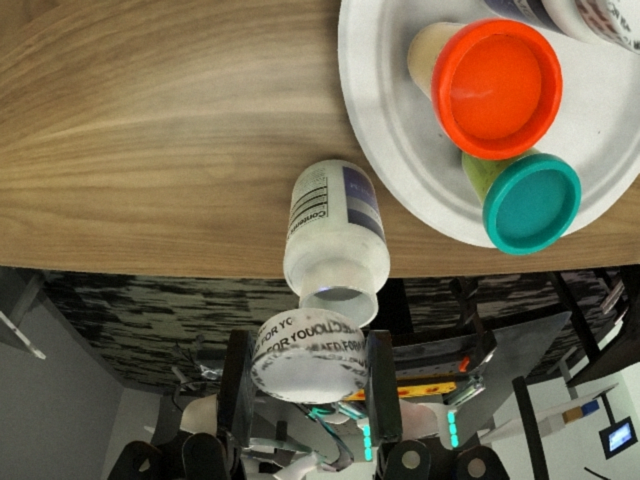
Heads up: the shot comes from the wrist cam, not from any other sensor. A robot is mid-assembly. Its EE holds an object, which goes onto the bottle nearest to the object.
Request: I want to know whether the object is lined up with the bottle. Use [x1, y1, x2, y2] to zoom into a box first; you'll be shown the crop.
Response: [190, 200, 450, 460]
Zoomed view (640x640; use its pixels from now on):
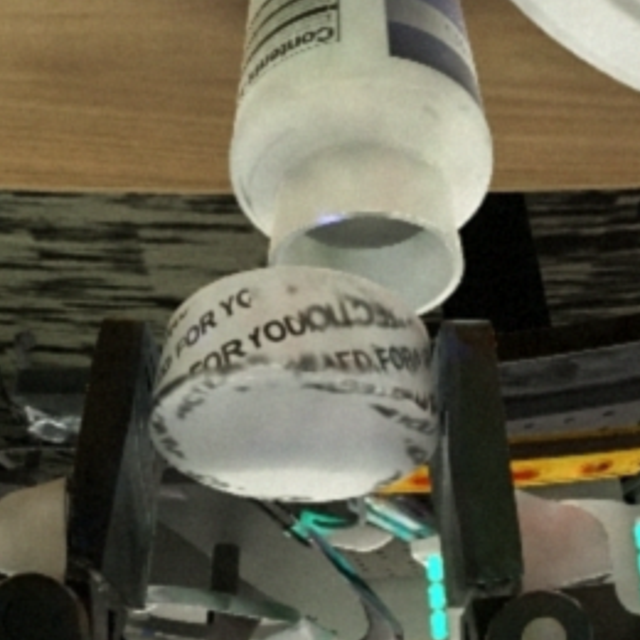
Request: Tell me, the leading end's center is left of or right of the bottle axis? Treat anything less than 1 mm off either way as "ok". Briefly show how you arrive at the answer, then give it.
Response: Leading end at (297, 344), bottle at (365, 274)
Gap along the axis ≈ 12.3 mm
Pushed straight on, it lands at (299, 276)
Its miss has a component of 66.1 px left
Scale that way ≈ 6.43 px/mm
Offset = 66.1 / 6.43 = 10.3 mm
Answer: Left
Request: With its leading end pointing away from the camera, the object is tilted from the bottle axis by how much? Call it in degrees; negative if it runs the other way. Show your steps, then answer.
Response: Leading end at (297, 344)
10 mm back along its center line: (294, 401)
If it were straight, that would be at (295, 405)
The difference has a component of 2.8 px towards the camera
At about 3.09 px/mm, that's 2.8 / 3.09 = 0.9 mm
Its tail end leans asin(0.9 / 10) = 5° that way, so its leading end points away from the camera
Answer: 5
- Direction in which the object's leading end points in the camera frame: [0.02, -0.59, 0.80]
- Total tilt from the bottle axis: 5 degrees
